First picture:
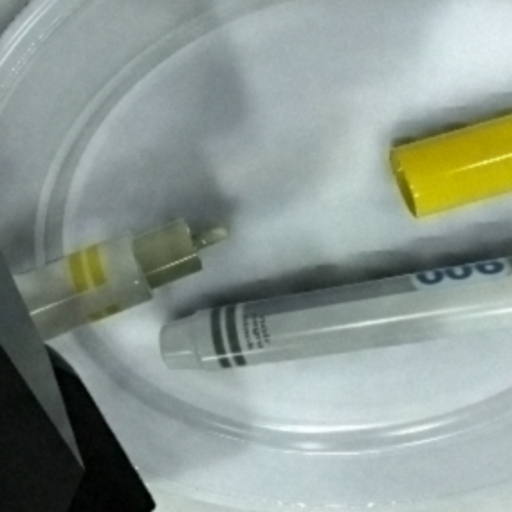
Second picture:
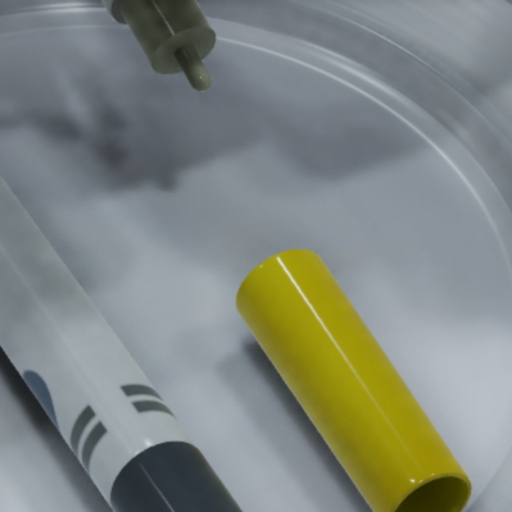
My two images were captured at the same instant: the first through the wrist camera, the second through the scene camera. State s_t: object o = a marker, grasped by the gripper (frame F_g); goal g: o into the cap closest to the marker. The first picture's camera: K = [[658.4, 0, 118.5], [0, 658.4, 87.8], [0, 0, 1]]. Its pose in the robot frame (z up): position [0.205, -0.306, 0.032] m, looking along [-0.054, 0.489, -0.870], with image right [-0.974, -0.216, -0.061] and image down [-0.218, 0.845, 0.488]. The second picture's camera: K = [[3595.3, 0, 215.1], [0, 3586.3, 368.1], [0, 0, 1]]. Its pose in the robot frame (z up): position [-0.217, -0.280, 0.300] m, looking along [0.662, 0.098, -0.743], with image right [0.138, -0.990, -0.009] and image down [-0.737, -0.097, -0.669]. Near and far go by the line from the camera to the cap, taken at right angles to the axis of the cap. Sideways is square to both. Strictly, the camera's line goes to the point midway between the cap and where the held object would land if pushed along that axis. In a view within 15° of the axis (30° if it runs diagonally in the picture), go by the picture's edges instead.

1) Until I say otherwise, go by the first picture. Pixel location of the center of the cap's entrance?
(402, 183)
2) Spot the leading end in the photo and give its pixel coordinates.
(229, 229)
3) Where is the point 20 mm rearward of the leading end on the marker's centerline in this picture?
(137, 265)
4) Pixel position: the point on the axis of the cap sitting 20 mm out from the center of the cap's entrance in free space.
(305, 211)
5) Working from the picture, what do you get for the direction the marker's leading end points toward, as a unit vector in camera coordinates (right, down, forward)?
[0.92, -0.38, -0.05]
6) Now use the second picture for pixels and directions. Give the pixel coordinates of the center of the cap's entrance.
(279, 285)
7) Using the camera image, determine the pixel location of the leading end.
(205, 89)
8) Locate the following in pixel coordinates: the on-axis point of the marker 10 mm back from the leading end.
(177, 39)
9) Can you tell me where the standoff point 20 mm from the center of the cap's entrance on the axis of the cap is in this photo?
(217, 194)
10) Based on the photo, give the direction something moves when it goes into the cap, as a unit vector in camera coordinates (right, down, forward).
[0.45, 0.69, -0.57]
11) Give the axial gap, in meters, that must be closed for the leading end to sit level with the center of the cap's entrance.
0.035 m
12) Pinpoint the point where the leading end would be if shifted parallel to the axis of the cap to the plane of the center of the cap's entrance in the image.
(315, 247)
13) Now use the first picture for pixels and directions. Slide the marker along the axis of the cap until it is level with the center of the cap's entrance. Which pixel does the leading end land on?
(407, 178)
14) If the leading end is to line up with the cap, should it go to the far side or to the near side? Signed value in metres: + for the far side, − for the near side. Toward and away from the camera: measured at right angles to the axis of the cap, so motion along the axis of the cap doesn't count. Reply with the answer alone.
+0.008
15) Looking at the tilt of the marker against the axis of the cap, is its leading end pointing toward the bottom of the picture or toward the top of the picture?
Up
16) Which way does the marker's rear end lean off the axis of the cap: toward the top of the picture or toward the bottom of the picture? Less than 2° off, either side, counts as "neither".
Down
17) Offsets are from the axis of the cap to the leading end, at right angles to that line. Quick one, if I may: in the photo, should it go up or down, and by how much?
Down, 1 mm
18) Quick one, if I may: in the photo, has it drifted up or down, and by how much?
Up, 1 mm
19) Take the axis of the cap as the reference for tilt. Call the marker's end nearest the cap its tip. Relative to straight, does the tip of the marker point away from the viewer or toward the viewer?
away
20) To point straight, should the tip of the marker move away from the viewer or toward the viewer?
toward
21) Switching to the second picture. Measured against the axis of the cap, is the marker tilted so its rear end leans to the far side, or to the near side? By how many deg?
8° to the near side
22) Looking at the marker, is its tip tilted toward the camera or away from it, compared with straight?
away
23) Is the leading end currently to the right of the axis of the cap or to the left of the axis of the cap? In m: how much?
0.007 m right
